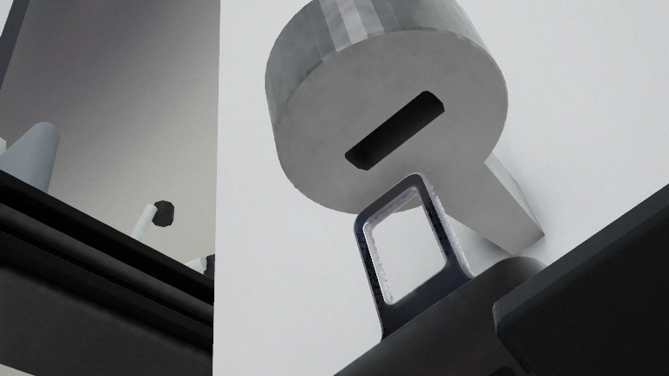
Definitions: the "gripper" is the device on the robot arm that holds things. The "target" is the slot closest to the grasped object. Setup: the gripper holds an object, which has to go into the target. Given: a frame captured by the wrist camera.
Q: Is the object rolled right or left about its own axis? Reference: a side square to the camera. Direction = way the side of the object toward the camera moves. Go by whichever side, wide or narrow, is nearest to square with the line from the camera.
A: Left
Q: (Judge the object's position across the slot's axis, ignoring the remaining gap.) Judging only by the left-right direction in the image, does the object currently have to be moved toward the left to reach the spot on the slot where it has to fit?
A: No
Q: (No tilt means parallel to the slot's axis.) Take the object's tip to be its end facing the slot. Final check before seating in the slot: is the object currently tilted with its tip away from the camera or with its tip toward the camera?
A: It is tilted with its tip 5° away from the camera.
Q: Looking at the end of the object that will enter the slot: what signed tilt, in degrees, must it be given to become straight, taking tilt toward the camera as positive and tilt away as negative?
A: 5°
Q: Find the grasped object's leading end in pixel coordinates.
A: (387, 195)
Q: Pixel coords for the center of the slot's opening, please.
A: (394, 132)
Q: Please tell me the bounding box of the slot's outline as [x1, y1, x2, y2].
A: [344, 91, 444, 170]
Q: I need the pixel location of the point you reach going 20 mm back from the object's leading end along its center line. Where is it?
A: (410, 258)
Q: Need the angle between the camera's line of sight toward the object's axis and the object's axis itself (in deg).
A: 41
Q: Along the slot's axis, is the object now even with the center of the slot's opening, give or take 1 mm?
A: No
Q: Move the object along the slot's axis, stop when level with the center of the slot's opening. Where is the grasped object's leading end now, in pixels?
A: (369, 143)
